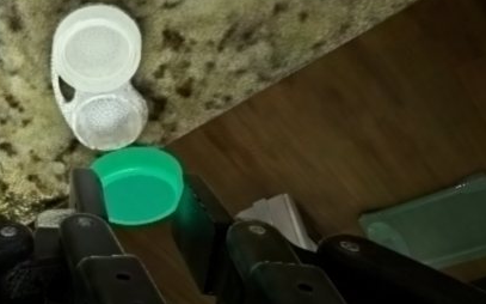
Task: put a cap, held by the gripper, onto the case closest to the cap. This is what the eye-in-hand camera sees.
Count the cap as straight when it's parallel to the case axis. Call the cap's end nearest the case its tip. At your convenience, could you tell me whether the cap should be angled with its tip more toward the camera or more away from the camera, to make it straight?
Away
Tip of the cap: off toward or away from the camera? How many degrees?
Toward, 7.3°
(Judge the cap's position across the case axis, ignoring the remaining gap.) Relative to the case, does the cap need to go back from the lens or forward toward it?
Back from the lens, 6.1 mm.
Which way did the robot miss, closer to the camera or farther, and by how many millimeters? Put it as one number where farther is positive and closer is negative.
-6.1 mm
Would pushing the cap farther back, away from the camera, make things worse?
No
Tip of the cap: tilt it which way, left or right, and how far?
4.3° to the right
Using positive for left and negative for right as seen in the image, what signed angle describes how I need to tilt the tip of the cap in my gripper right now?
-4.3°
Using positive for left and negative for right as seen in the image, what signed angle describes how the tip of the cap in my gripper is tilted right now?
4.3°
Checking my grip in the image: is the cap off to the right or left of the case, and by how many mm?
Right, 8.7 mm
